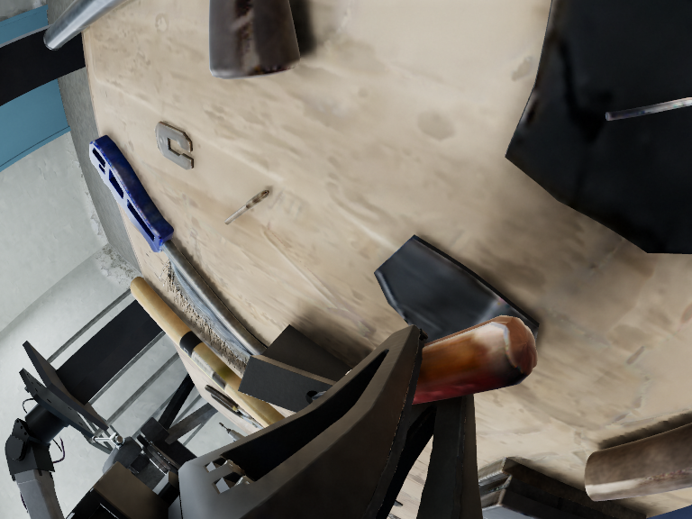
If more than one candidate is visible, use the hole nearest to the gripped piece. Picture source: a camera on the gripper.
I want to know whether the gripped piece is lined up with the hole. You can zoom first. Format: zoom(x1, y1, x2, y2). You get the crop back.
zoom(260, 350, 360, 450)
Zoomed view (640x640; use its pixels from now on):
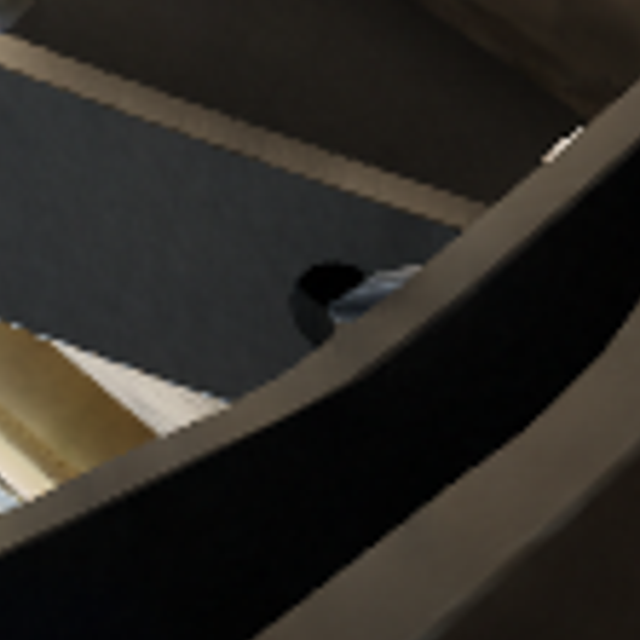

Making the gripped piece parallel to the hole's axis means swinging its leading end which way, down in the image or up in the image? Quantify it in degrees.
up, 11 degrees

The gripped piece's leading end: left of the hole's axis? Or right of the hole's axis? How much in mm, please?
0 mm

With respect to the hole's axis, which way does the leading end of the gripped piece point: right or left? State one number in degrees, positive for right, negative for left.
-24
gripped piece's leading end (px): [337, 311]
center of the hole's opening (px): [336, 307]
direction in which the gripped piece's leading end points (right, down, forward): [-0.50, 0.41, 0.76]
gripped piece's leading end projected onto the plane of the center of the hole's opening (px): [336, 306]
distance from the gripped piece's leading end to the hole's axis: 0 mm
